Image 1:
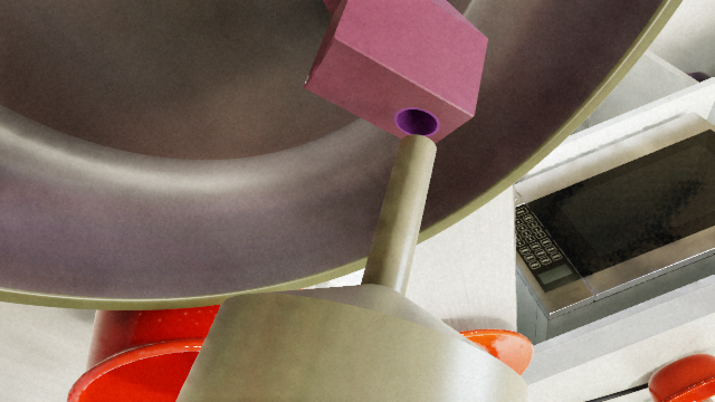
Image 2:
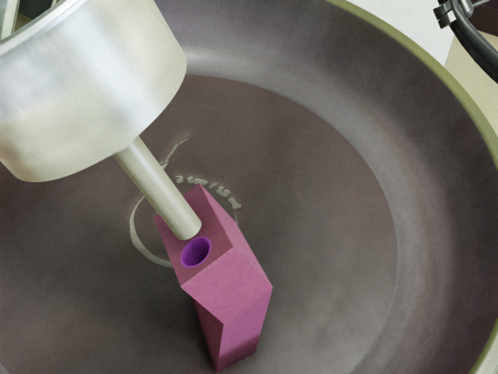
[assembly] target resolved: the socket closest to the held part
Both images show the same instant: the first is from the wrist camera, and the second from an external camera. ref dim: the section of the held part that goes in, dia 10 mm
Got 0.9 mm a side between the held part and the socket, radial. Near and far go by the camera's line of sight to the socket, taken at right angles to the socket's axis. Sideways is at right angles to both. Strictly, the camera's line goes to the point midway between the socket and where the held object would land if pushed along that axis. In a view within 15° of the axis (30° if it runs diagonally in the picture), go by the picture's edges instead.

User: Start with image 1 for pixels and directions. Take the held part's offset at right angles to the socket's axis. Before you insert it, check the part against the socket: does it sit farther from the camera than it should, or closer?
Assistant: Closer
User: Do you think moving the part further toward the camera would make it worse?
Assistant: Yes
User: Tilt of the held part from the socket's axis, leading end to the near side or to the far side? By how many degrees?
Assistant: Far side, 7°
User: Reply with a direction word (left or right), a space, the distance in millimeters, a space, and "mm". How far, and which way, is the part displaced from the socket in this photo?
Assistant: right 1.9 mm
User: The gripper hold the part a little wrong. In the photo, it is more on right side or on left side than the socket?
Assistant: Right side
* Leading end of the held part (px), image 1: (417, 147)
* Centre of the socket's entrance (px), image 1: (416, 122)
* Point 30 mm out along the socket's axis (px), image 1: (393, 215)
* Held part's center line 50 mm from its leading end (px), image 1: (373, 327)
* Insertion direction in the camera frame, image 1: [0.26, -0.87, 0.42]
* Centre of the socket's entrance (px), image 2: (195, 251)
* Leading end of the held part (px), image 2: (188, 228)
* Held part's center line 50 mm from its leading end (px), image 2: (108, 123)
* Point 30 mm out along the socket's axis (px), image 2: (146, 204)
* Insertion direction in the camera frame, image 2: [0.49, 0.59, 0.64]
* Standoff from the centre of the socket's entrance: 10.7 mm
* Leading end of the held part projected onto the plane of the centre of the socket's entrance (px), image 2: (205, 244)
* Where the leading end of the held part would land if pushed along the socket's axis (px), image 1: (425, 116)
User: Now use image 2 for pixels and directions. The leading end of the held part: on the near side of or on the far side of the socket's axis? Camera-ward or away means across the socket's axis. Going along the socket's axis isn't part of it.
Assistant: Near side
